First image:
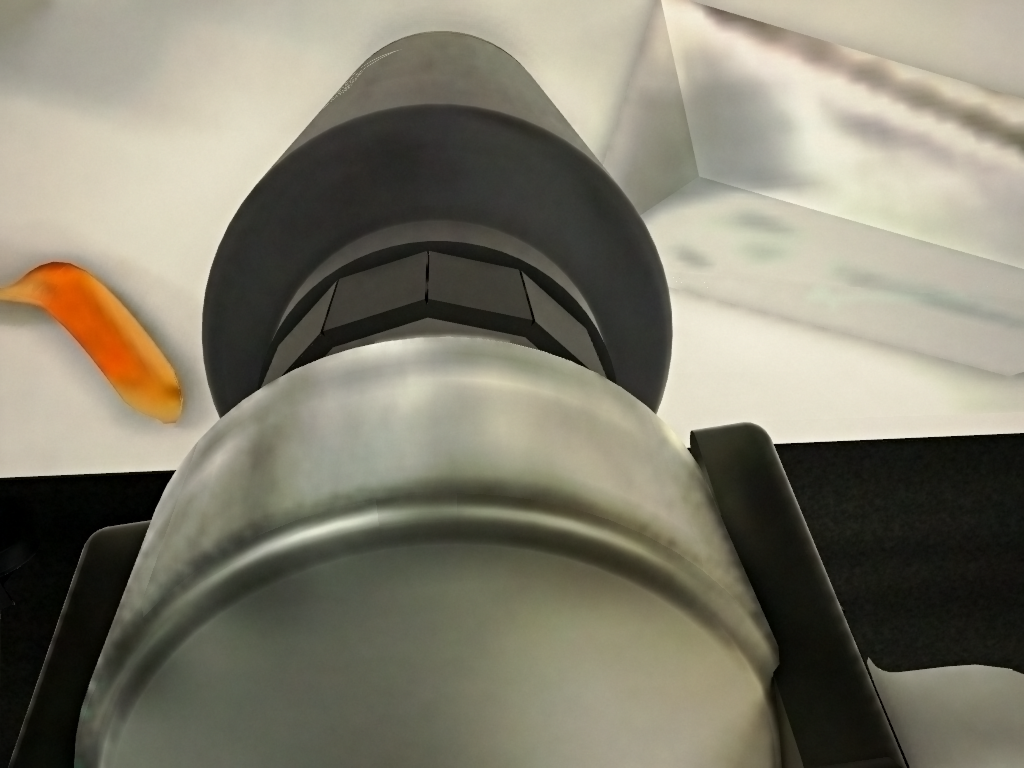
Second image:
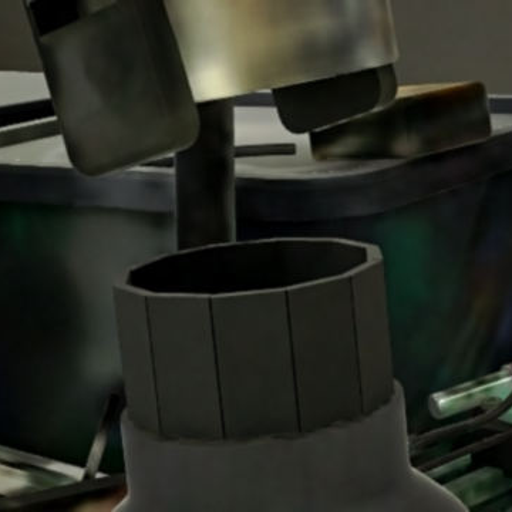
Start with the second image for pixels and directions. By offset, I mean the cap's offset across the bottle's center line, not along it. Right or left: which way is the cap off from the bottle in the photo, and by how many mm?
Right, 1.7 mm
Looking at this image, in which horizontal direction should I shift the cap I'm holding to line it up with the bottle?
To the left.
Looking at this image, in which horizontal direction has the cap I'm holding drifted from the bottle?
To the right.
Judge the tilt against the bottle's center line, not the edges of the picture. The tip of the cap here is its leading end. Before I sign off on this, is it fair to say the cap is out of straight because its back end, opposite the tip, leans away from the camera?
Yes
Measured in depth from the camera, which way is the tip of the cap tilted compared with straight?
Toward the camera
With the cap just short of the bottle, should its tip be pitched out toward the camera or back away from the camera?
Back away from the camera
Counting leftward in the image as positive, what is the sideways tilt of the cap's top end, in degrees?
5°
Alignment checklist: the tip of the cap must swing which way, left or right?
left
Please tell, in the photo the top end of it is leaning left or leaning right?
left
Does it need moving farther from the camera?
Yes.
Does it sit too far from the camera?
No.
